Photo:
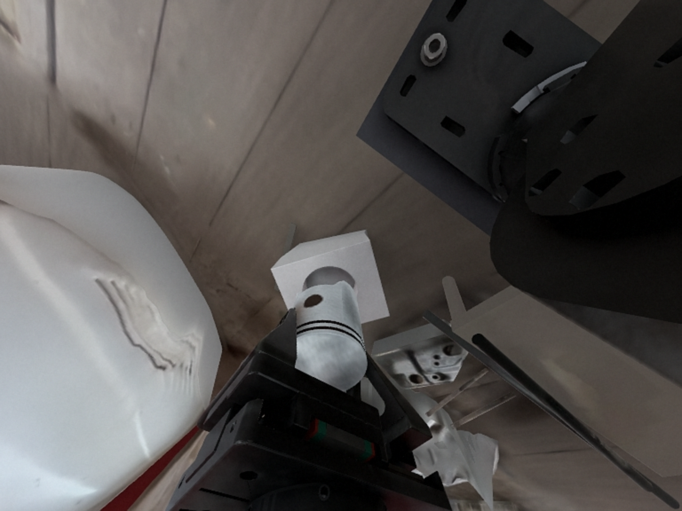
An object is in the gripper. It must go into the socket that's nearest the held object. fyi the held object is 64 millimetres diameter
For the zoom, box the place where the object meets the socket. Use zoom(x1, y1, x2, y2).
zoom(250, 220, 430, 400)
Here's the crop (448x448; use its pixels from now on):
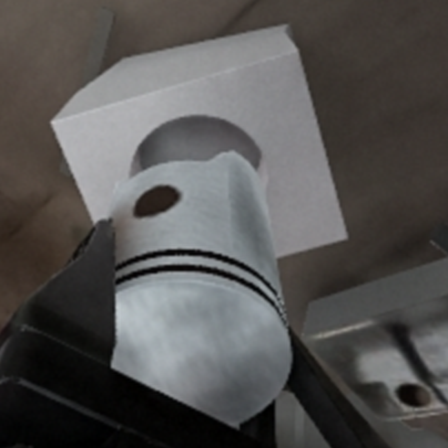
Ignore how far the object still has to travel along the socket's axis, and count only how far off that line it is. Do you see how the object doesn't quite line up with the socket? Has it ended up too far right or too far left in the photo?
It's ended up too far left.
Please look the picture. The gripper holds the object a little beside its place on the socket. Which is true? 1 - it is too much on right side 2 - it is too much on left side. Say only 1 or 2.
2
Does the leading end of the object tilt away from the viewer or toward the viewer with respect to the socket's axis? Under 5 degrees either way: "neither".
Toward
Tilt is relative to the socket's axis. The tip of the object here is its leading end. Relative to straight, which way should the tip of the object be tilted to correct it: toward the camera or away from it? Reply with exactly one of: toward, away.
away
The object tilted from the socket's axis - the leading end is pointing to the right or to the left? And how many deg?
Left, 1 degree
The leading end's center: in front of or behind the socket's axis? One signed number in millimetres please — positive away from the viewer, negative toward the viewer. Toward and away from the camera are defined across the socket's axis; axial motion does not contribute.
-7
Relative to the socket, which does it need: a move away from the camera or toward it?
away
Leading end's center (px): (189, 205)
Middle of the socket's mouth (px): (198, 179)
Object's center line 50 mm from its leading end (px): (184, 297)
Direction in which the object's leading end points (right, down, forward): [-0.03, -0.41, 0.91]
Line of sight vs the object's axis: 37 degrees
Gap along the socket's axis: 37 mm
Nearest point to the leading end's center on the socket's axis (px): (196, 219)
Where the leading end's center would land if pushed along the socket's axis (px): (193, 167)
